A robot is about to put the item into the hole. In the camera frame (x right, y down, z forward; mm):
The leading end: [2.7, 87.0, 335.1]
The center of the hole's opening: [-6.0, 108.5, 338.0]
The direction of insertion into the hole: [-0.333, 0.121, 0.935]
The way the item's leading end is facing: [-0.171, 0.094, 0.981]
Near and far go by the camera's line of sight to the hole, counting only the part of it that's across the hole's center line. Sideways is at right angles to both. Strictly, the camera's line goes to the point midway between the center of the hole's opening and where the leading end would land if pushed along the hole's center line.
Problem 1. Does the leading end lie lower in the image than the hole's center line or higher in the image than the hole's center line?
higher

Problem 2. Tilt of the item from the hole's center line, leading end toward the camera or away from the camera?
away

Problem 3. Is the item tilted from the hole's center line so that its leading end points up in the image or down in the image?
up
